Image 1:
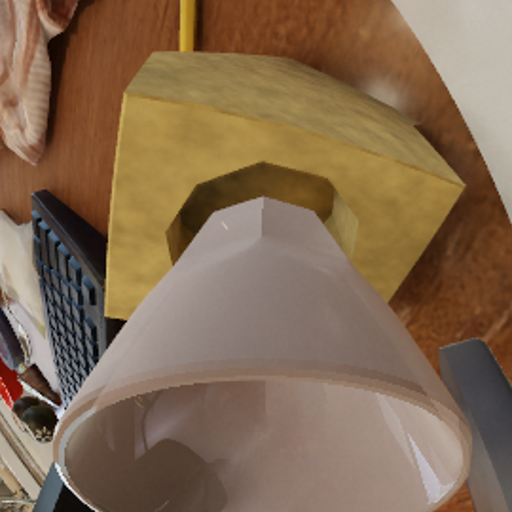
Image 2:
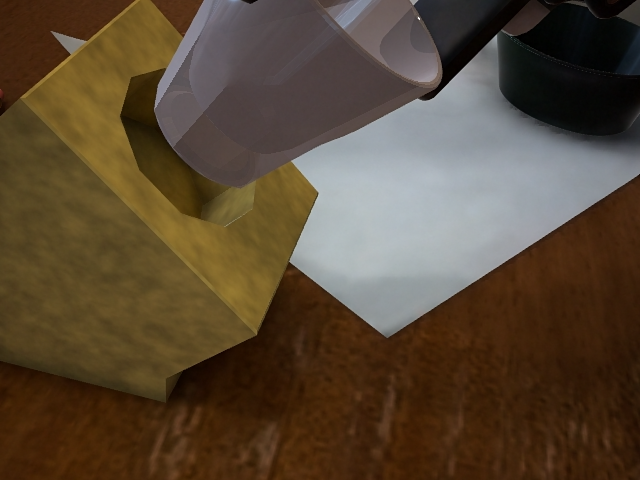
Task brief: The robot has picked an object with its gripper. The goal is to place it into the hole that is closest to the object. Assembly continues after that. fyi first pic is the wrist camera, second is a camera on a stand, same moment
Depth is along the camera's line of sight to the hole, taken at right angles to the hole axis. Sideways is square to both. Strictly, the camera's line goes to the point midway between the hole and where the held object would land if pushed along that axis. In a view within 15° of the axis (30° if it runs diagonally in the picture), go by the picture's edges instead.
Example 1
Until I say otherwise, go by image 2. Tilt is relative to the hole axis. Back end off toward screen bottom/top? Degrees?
Toward screen top, 7.5°
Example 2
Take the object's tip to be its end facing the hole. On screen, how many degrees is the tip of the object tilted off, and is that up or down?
7.5°, down
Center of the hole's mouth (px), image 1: (263, 249)
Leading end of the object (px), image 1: (264, 264)
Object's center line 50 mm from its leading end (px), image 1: (263, 459)
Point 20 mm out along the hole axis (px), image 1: (271, 310)
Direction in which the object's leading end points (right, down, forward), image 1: [0.01, -0.65, 0.76]
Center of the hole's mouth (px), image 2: (194, 145)
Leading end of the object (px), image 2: (207, 135)
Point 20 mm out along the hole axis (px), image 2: (245, 109)
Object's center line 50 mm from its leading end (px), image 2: (337, 7)
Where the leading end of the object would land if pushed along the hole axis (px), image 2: (193, 144)
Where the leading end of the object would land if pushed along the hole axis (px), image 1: (262, 249)
